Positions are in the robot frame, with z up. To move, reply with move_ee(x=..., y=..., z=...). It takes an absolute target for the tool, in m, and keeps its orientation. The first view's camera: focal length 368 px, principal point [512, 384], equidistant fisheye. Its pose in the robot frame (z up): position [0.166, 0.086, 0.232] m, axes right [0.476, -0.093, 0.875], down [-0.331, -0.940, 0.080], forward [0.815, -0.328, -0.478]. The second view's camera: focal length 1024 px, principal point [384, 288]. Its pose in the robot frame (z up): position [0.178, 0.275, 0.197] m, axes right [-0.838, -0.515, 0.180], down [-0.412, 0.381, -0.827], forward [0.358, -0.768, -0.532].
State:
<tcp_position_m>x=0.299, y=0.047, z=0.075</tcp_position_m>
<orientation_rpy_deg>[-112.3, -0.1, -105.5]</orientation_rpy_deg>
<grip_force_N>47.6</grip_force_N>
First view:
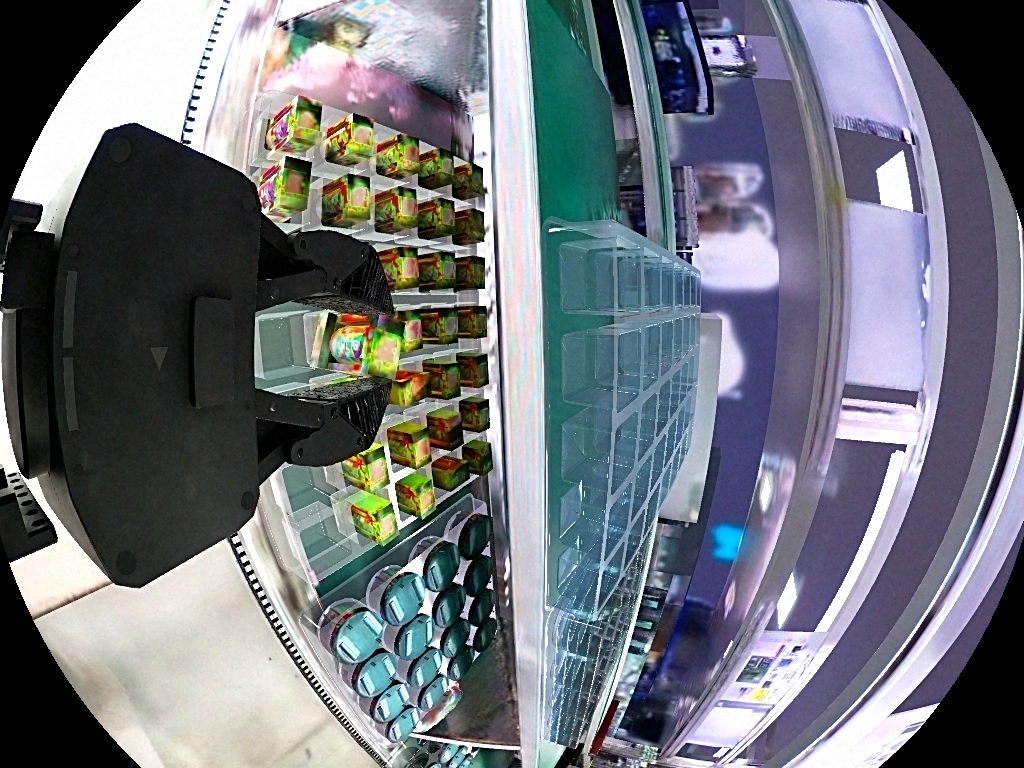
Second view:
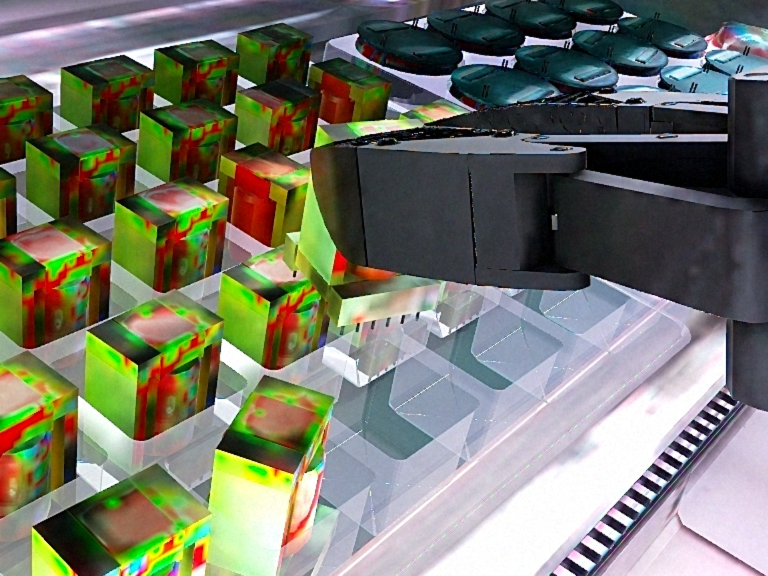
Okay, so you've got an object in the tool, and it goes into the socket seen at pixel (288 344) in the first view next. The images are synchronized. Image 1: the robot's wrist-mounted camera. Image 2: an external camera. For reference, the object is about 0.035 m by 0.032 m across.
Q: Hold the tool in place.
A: move_ee(x=0.299, y=0.047, z=0.075)
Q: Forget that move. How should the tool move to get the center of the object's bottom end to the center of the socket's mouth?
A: move_ee(x=0.278, y=0.054, z=0.054)
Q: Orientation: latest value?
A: [-112.3, -0.1, -105.5]
